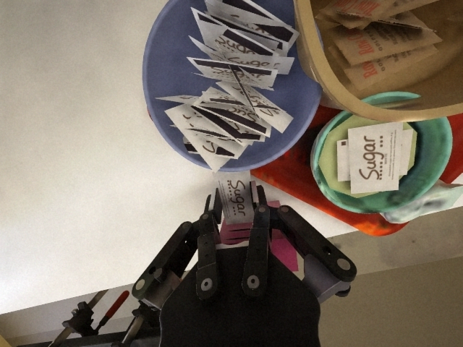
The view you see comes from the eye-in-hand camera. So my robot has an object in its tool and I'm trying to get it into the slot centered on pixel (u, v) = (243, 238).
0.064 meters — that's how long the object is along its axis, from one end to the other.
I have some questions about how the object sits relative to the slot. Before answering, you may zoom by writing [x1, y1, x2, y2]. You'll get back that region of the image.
[190, 150, 290, 250]
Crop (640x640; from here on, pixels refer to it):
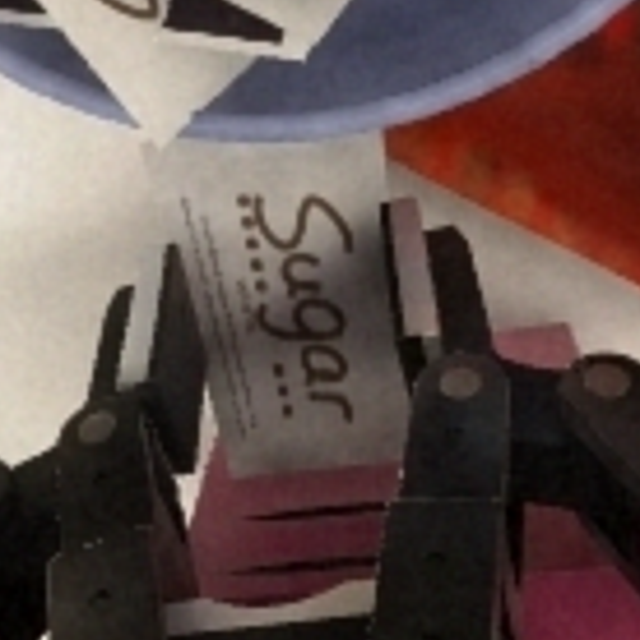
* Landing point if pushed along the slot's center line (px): (323, 483)
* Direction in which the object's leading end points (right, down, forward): [0.18, 0.98, 0.11]
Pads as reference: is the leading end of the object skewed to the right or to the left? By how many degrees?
Left, 2°
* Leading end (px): (320, 468)
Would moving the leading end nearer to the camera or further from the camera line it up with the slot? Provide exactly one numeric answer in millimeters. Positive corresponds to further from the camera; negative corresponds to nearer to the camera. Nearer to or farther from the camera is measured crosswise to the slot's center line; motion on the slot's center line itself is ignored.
-23
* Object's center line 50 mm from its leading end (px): (271, 199)
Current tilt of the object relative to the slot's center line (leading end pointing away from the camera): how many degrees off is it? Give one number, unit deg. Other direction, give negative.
-7
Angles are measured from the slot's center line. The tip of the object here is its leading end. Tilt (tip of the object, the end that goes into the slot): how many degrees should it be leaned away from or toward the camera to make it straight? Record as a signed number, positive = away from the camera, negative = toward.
7°
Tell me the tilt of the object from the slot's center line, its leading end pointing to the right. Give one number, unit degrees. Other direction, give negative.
-1
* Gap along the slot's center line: 3 mm
